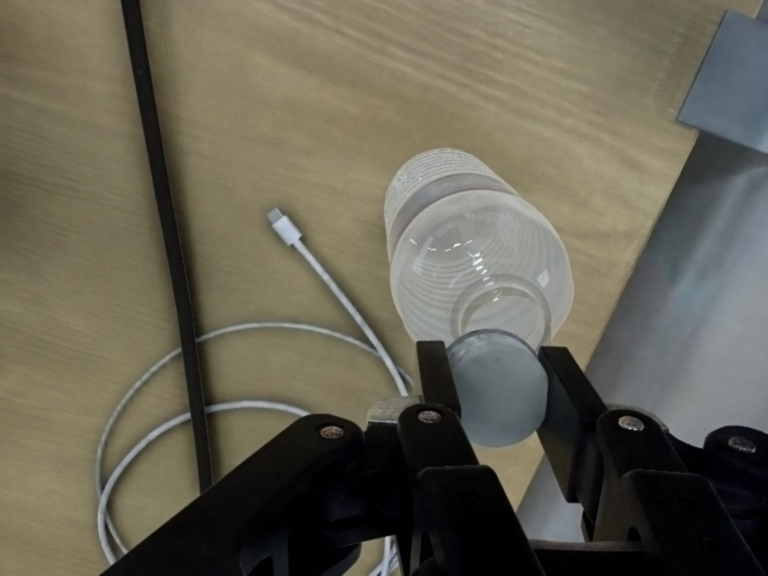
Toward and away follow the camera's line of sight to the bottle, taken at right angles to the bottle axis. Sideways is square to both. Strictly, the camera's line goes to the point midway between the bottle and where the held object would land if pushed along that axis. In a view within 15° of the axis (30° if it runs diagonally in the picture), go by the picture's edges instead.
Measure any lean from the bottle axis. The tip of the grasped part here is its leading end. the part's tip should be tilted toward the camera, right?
yes

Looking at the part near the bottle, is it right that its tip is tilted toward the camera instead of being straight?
No

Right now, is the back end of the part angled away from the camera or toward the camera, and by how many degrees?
Toward the camera, 9.4 degrees

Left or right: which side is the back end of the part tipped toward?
Right

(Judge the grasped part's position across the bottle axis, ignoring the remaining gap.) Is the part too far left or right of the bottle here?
left

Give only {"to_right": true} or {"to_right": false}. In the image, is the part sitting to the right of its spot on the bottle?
{"to_right": false}
